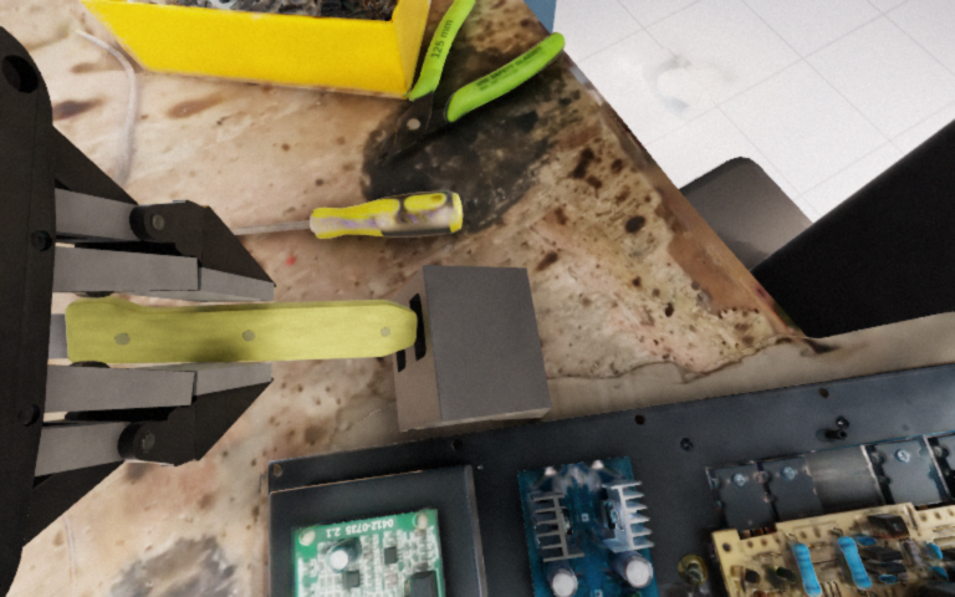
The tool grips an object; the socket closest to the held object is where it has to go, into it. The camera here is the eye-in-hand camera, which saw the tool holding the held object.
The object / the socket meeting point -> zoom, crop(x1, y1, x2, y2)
crop(210, 200, 460, 450)
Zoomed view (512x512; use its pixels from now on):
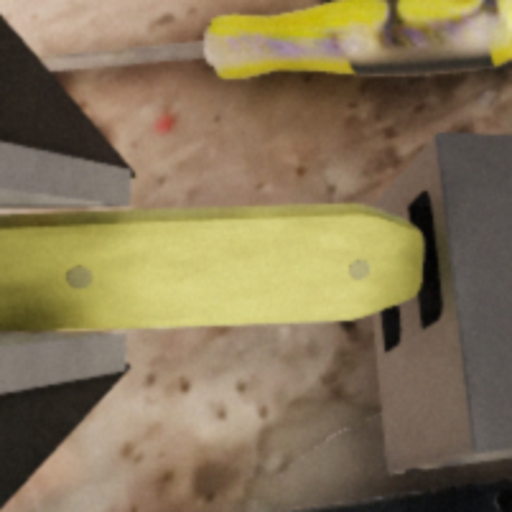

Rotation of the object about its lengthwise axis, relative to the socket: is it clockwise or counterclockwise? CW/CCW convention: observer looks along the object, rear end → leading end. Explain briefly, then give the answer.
Across its leading end, its midline runs from [417, 293] to [421, 225]
Matched to the socket, that would run from [422, 293] to [416, 226]
So it's rolled about 29° clockwise
Answer: clockwise

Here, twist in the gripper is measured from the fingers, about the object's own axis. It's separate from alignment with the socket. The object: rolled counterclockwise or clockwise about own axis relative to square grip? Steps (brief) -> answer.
Across its leading end, its midline runs from [417, 293] to [421, 225]
Square in the fingers, that would run from [420, 294] to [418, 224]
So it's rolled about 15° clockwise
Answer: clockwise

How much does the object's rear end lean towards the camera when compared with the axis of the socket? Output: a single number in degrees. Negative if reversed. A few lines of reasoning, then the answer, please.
If it were straight, the object would be seen about 71° from end-on
It's seen about 73° from end-on
Its rear end leans 73 - 71 = 2° farther from the camera, so its leading end points closer to the camera
Answer: -2

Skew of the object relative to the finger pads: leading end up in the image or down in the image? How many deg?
up, 2°

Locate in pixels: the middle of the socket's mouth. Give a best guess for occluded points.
[425, 258]

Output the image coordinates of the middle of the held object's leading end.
[419, 259]

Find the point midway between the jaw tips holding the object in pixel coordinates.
[44, 269]

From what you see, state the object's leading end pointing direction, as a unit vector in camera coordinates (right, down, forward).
[0.91, 0.00, 0.42]

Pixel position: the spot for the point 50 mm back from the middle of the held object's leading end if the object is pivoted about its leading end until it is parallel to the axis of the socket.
[144, 268]

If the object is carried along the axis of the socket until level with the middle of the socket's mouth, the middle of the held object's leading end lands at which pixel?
[425, 259]
